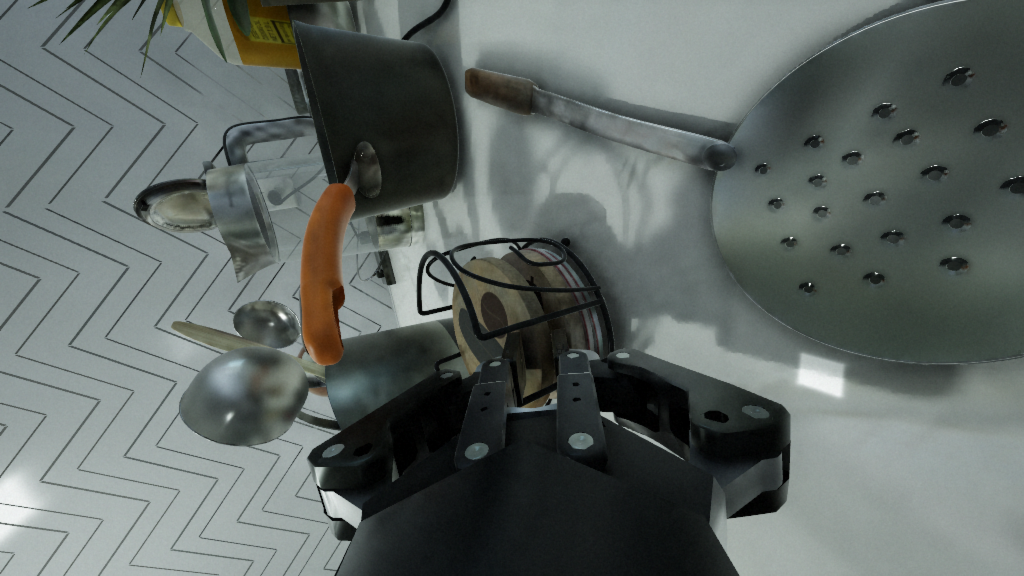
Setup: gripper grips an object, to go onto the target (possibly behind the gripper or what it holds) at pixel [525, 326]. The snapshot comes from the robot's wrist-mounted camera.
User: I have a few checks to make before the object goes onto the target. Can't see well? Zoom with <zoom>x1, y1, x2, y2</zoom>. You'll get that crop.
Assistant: <zoom>420, 200, 680, 460</zoom>
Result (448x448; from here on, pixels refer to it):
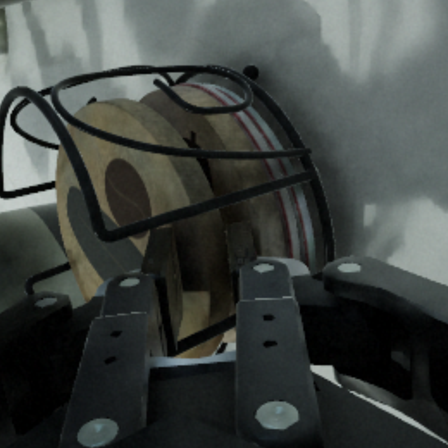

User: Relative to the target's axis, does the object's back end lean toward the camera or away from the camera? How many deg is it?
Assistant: Toward, 9.0°

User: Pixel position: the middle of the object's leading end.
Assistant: [140, 232]

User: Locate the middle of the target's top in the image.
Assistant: [182, 217]

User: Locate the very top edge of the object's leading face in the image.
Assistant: [99, 105]

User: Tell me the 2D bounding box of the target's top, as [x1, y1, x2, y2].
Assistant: [124, 89, 262, 343]

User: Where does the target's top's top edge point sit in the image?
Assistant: [141, 95]

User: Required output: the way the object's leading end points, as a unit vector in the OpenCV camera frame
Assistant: [0.81, -0.20, 0.56]

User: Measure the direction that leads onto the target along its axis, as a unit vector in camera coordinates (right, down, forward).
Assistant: [0.87, -0.24, 0.43]

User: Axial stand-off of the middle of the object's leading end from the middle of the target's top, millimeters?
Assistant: 18 mm

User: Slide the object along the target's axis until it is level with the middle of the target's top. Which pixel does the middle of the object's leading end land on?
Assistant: [182, 218]
